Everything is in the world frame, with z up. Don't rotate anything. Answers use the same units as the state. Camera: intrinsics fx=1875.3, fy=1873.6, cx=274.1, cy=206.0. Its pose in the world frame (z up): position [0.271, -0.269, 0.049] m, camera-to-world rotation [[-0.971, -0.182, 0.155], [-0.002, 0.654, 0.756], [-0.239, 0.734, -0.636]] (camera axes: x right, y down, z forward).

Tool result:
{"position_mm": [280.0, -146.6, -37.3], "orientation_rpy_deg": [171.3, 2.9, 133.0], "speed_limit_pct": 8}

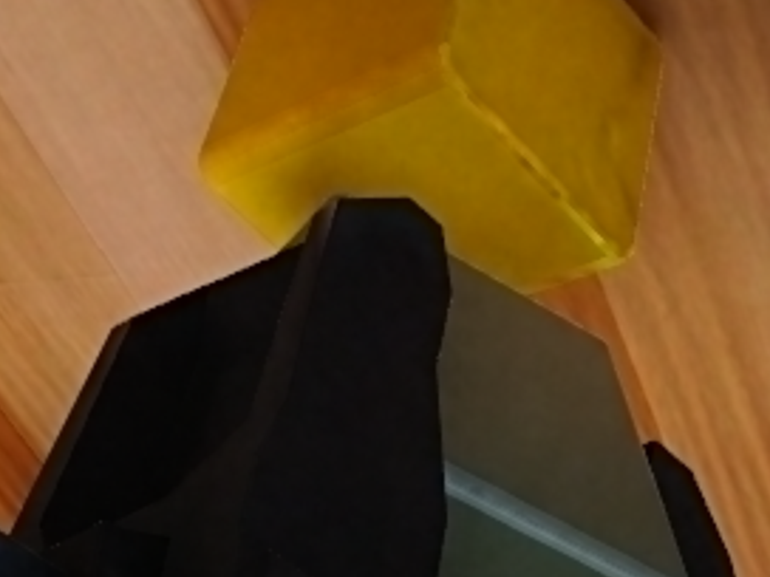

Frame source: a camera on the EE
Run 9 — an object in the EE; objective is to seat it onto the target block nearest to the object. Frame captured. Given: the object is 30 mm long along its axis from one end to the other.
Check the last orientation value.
[171.3, 2.9, 133.0]
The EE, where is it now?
[280.0, -146.6, -37.3]
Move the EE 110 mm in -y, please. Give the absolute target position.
[280.0, -256.6, -37.3]
